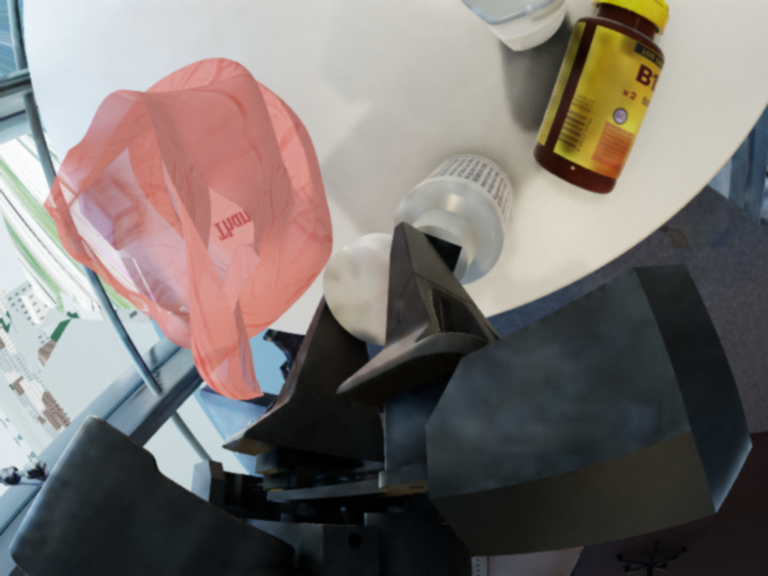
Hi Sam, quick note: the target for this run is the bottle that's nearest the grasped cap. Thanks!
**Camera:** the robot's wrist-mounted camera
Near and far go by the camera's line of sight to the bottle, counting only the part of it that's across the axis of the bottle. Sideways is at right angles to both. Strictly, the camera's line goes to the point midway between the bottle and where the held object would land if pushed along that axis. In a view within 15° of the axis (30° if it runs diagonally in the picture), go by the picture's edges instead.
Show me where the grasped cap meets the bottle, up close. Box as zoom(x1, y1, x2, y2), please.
zoom(320, 140, 530, 350)
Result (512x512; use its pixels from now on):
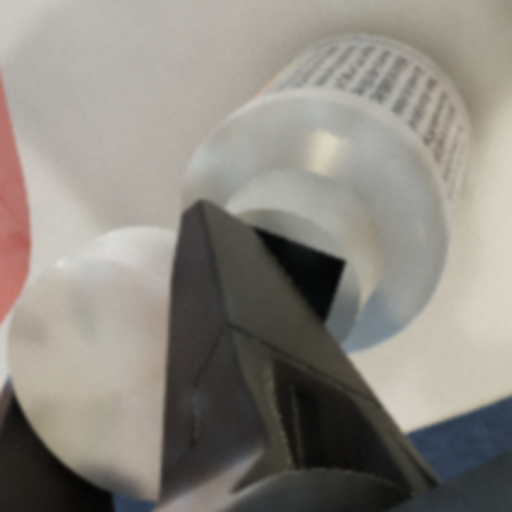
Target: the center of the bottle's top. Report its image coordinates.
(274, 289)
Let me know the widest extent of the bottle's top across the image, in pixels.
175
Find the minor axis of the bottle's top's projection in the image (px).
148
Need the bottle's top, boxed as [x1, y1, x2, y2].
[193, 208, 359, 365]
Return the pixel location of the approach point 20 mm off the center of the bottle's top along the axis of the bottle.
(241, 344)
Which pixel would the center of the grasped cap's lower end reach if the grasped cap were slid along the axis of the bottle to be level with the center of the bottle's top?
(217, 272)
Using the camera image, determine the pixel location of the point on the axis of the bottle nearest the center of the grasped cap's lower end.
(227, 367)
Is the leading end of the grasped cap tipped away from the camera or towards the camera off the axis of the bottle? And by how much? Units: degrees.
0.9 degrees away
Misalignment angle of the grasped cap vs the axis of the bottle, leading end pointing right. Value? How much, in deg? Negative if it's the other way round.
6.5
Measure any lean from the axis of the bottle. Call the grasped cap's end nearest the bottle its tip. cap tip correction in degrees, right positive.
-6.5
